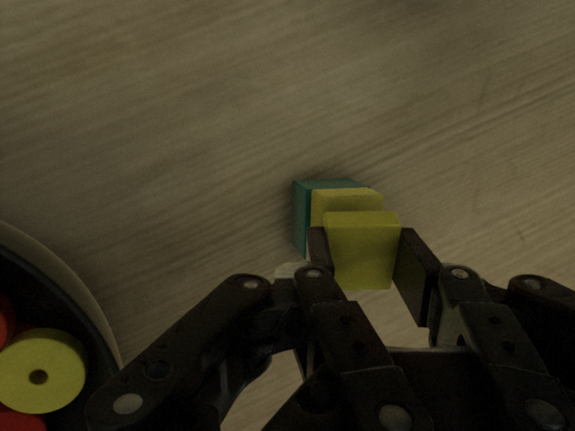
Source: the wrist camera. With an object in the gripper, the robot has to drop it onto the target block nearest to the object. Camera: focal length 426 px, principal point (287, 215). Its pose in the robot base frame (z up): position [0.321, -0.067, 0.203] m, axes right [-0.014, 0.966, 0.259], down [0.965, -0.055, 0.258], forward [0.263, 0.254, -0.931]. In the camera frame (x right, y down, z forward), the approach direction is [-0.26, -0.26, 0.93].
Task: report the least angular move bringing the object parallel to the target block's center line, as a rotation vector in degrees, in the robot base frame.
[-13, -18, 0]
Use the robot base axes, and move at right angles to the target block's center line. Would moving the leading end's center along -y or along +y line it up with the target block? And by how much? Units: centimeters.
0.2 cm +y
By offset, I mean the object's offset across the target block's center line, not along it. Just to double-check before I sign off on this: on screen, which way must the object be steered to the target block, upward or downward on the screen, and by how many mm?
Upward, 2 mm
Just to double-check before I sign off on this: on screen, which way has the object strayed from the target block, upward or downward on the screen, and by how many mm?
Downward, 2 mm
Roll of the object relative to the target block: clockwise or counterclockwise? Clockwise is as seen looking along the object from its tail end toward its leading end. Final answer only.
counterclockwise
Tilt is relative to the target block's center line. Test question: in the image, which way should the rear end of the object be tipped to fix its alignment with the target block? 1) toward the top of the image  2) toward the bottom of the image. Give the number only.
1
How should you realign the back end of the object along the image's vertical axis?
Tilt it up
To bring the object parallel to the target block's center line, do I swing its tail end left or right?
right
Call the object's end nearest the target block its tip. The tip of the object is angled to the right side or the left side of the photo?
It is angled to the right side.
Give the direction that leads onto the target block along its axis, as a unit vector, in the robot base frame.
[0.00, 0.00, -1.00]
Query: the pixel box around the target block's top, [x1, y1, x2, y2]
[320, 194, 385, 270]
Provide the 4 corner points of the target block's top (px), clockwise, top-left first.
(323, 196), (385, 194), (380, 265), (320, 270)
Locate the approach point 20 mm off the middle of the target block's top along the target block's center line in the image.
(373, 247)
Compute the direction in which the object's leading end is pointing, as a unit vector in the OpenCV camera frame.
[-0.03, -0.55, 0.84]
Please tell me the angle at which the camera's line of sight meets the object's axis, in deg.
38.2
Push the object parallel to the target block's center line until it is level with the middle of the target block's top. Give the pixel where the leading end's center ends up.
(347, 236)
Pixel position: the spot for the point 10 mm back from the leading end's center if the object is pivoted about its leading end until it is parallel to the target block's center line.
(366, 251)
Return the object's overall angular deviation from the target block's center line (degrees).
22.0
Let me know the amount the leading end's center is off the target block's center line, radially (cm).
0.3
